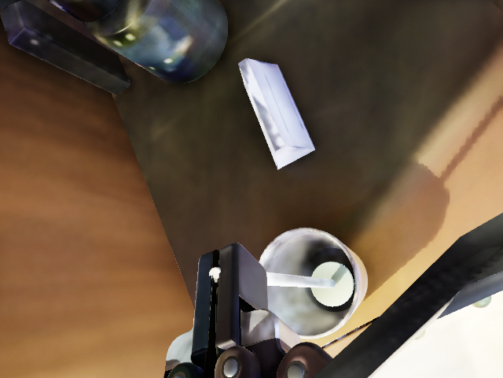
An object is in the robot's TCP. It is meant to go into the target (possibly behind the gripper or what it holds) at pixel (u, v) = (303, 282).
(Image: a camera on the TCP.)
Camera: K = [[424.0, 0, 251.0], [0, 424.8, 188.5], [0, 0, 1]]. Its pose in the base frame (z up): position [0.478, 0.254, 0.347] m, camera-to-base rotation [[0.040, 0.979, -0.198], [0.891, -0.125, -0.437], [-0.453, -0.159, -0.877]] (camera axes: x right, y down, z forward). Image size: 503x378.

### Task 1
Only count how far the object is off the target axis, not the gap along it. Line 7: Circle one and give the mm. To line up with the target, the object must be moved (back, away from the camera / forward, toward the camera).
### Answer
Back, away from the camera, 18.8 mm

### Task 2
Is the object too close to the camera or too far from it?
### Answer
Too close

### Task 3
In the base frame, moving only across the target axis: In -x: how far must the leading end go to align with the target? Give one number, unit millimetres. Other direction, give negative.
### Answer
1.4

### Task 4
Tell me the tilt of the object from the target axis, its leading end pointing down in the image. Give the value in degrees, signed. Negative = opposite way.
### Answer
3

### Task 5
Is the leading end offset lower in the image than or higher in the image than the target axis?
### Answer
lower

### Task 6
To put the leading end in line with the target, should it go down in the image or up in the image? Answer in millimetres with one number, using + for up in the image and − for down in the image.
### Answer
2.8

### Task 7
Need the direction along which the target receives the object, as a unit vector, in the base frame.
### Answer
[0.00, 0.00, -1.00]

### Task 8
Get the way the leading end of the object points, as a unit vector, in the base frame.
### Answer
[0.06, -0.01, -1.00]

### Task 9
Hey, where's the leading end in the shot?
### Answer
(332, 283)

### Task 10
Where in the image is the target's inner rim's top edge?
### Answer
(297, 231)

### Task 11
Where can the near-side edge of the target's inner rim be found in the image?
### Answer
(354, 276)

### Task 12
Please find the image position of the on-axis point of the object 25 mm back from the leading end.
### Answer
(319, 282)

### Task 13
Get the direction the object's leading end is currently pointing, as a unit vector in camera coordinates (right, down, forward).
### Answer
[0.45, 0.21, 0.87]

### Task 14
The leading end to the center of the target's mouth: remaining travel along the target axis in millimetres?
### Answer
3.4 mm

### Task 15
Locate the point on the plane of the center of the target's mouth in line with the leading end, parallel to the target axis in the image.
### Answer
(333, 283)

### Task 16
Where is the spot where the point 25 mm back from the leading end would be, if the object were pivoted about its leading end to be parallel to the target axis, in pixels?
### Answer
(319, 285)

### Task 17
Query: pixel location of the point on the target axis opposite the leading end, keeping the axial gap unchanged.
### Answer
(302, 282)

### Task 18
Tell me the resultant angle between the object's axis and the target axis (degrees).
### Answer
3°
